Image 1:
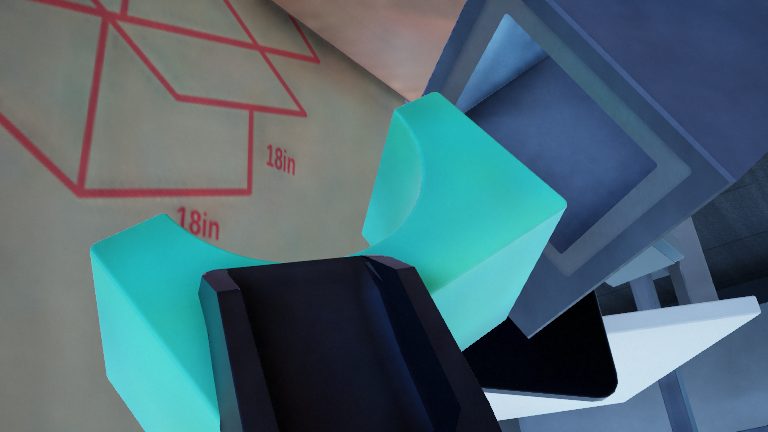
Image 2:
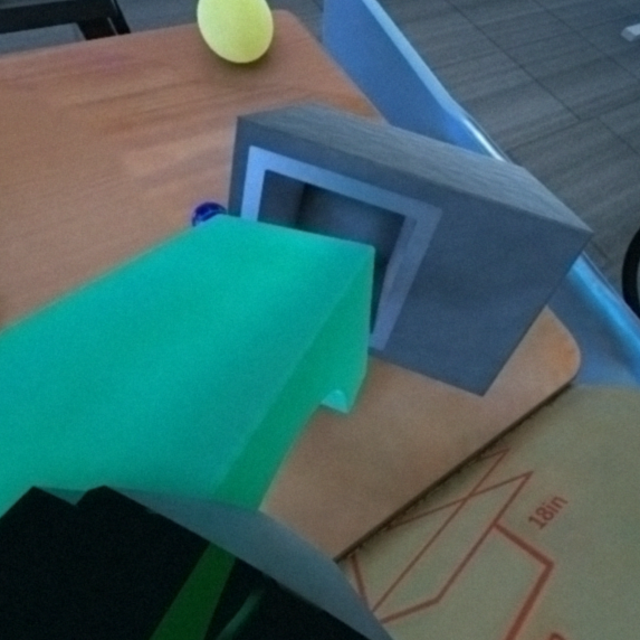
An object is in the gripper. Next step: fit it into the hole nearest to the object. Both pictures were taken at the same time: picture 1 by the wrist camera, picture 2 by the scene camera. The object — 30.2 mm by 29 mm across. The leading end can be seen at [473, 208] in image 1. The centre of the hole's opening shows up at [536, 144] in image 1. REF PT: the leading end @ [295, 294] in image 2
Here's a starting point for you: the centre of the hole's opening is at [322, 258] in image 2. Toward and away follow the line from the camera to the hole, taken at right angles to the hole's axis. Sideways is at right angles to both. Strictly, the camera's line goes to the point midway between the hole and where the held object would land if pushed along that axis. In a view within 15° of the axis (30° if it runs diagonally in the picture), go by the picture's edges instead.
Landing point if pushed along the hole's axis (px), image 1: [546, 152]
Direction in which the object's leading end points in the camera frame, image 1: [0.73, -0.40, 0.55]
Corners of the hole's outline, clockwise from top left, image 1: [506, 12], [658, 165], [561, 254], [442, 127]
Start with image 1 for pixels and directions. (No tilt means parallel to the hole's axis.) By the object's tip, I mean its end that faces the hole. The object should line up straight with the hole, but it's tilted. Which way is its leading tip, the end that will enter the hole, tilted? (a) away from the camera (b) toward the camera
a
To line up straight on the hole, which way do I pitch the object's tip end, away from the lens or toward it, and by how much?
Toward the lens, 8°
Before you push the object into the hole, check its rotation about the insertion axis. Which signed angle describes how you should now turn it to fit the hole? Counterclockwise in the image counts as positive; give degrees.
-13°
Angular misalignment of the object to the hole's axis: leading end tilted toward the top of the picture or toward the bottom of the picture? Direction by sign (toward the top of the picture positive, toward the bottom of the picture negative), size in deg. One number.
-6
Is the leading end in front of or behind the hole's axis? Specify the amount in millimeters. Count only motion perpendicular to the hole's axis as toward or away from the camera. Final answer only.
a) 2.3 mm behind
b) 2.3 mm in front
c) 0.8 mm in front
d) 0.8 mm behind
c
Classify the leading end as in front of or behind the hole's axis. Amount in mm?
0.8 mm in front
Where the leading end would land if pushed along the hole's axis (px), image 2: [323, 249]
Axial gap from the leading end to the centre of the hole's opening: 19.0 mm
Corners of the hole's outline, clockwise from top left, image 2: [265, 168], [418, 219], [372, 334], [246, 288]
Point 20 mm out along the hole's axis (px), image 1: [459, 201]
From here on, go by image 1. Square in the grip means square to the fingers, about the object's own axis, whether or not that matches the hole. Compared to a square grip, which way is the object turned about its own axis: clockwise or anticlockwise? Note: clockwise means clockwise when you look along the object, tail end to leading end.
Anticlockwise
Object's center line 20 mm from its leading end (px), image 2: [226, 374]
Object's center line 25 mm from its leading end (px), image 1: [362, 273]
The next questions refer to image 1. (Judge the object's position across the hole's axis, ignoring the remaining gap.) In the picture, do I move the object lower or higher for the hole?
Move it higher in the picture.
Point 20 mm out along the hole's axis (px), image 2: [293, 307]
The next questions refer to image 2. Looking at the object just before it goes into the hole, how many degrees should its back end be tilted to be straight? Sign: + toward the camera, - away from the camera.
+6°
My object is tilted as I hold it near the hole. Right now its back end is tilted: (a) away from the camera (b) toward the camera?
a
